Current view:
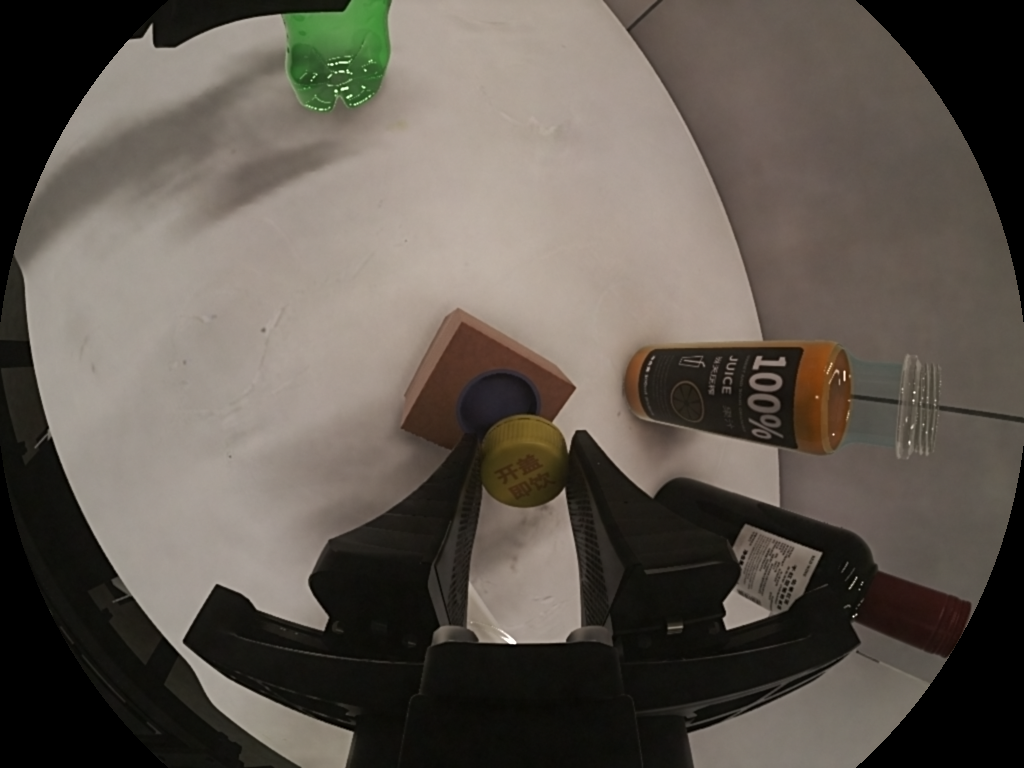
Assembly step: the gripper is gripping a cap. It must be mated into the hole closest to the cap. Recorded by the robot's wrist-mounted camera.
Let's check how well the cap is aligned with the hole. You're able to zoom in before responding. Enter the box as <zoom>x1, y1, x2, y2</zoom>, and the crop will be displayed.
<zoom>410, 360, 590, 540</zoom>
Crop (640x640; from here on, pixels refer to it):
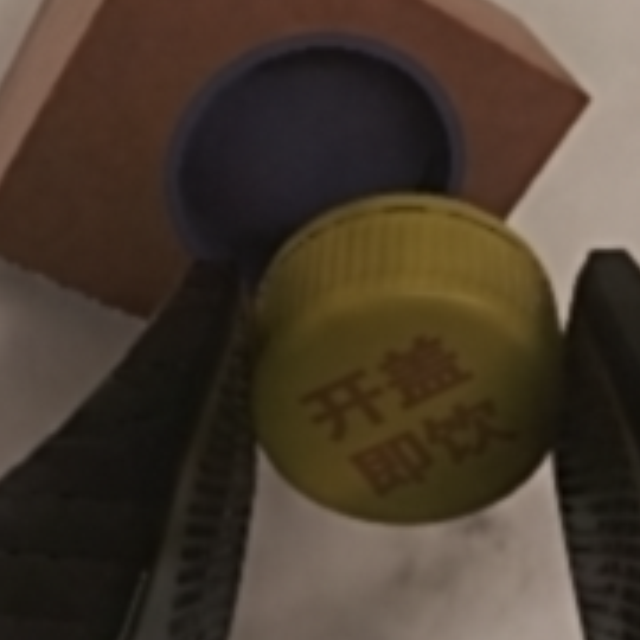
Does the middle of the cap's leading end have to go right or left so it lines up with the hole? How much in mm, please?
Left, 3.2 mm
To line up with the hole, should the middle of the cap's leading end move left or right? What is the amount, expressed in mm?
Left, 3.2 mm
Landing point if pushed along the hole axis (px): (364, 221)
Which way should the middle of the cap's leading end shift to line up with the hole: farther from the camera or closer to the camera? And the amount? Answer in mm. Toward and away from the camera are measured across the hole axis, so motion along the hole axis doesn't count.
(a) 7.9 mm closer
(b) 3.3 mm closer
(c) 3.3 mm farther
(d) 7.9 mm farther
a
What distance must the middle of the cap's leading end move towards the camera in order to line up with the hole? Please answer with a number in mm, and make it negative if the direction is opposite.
7.9
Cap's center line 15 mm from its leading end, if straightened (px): (442, 410)
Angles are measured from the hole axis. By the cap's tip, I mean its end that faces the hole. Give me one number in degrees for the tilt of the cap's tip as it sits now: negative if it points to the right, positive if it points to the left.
-12°
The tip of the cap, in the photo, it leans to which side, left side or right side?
right
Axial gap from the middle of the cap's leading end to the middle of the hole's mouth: 21.8 mm
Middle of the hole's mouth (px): (317, 176)
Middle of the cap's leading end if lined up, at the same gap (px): (353, 274)
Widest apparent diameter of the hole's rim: 276 px
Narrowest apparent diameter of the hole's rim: 242 px
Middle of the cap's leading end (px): (406, 323)
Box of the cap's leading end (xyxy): [256, 192, 556, 437]
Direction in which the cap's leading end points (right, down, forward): [0.02, -0.41, 0.91]
